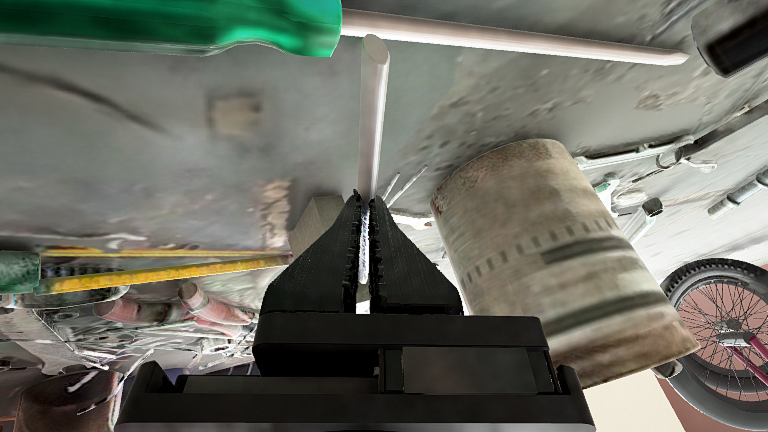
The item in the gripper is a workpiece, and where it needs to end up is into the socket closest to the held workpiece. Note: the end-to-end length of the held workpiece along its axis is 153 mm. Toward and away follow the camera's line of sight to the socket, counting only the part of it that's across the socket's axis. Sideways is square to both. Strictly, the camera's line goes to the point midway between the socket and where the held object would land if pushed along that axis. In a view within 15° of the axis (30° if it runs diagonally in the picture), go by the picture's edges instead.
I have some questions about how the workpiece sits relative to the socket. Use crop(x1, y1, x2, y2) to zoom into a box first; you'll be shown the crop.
crop(340, 210, 450, 320)
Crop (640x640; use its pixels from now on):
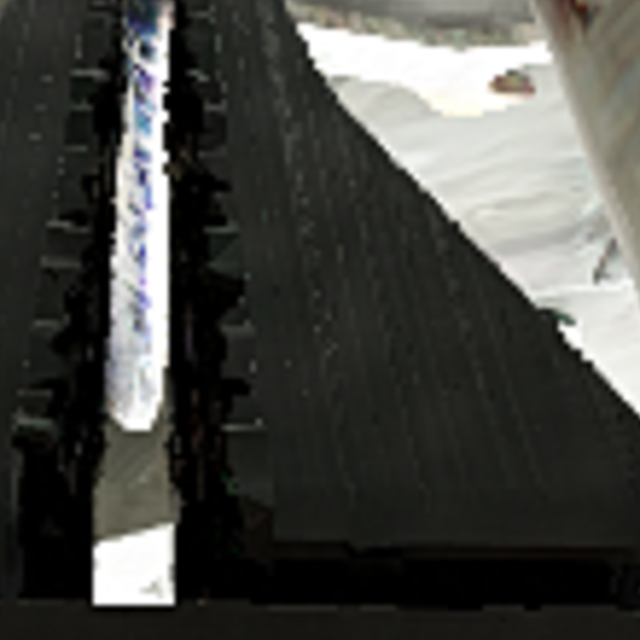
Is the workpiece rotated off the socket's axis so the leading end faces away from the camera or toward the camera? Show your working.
Leading end at (123, 373)
50 mm back along its center line: (138, 136)
If it were straight, that would be at (356, 138)
The difference has a component of 125.5 px toward the camera
At about 9.21 px/mm, that's 125.5 / 9.21 = 13.6 mm
Its rear end leans asin(13.6 / 50) = 16° that way, so its leading end points away from the camera
Final answer: Away
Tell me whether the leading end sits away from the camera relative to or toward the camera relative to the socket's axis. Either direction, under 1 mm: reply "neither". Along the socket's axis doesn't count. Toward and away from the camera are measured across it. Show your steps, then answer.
Leading end at (123, 373), socket at (108, 403)
Gap along the axis ≈ 8.0 mm
Pushed straight in, it lands at (92, 404)
Its miss has a component of 12.2 px toward the camera
Scale that way ≈ 8.25 px/mm
Offset = 12.2 / 8.25 = 1.5 mm
Final answer: Toward
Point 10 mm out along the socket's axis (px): (147, 364)
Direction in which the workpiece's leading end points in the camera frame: [-0.07, 0.51, 0.86]
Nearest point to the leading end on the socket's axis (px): (139, 372)
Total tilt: 22°
